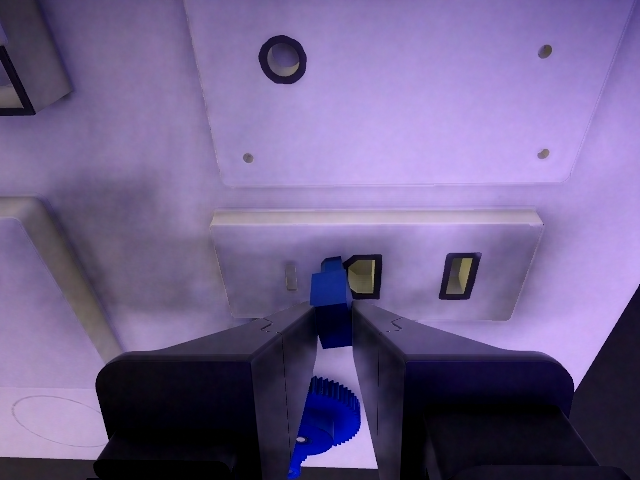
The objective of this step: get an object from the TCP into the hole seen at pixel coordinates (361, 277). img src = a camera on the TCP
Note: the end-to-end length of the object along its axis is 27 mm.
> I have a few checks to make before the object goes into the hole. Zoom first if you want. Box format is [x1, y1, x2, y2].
[260, 240, 390, 370]
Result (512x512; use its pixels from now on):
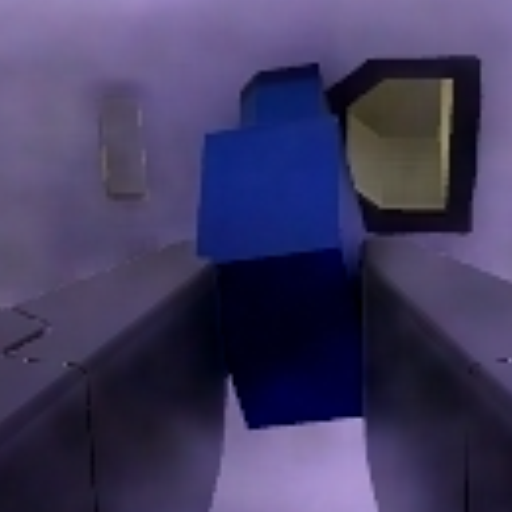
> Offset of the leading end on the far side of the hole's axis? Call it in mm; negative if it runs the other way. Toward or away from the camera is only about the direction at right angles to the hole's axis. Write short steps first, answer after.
Leading end at (293, 133), hole at (398, 149)
Gap along the axis ≈ 1.0 mm
Pushed straight in, it lands at (294, 126)
Its miss has a component of 23.7 px closer to the camera
Scale that way ≈ 7.53 px/mm
Offset = 23.7 / 7.53 = 3.1 mm
Answer: -3.1
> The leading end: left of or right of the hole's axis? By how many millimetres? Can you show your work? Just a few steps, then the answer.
Leading end at (293, 133), hole at (398, 149)
Gap along the axis ≈ 1.0 mm
Pushed straight in, it lands at (294, 126)
Its miss has a component of 104.4 px left
Scale that way ≈ 10.25 px/mm
Offset = 104.4 / 10.25 = 10.2 mm
Answer: left, 10.2 mm
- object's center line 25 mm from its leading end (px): (292, 328)
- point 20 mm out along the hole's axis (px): (405, 305)
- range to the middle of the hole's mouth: 16.1 cm
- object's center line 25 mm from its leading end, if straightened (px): (288, 334)
